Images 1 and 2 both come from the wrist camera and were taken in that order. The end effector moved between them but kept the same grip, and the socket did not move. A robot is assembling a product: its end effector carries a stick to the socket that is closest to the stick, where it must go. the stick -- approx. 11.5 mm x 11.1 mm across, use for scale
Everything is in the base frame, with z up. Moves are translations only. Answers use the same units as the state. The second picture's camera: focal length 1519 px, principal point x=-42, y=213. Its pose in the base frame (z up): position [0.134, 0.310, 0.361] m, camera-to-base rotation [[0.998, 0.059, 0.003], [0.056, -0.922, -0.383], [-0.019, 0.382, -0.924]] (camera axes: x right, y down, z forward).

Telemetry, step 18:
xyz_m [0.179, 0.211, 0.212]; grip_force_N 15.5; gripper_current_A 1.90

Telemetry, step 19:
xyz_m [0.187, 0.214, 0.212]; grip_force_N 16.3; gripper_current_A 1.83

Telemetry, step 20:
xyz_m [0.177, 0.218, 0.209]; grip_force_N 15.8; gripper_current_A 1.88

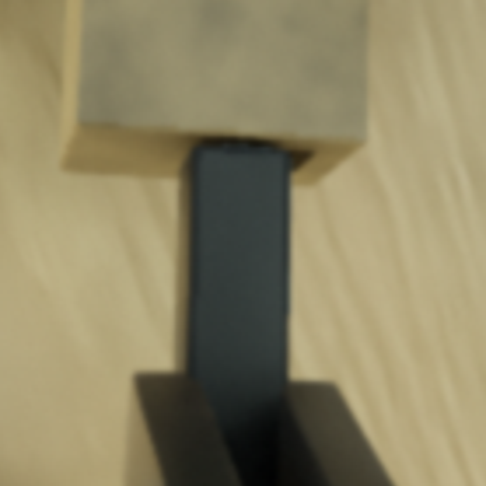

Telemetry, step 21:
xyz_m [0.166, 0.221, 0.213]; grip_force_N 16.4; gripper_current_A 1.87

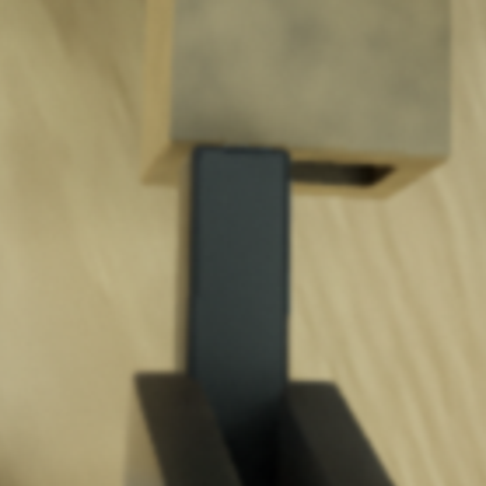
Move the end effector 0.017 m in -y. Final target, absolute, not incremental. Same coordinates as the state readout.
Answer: [0.166, 0.204, 0.213]

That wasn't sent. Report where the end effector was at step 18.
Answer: [0.179, 0.211, 0.212]

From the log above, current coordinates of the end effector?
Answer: [0.166, 0.221, 0.213]
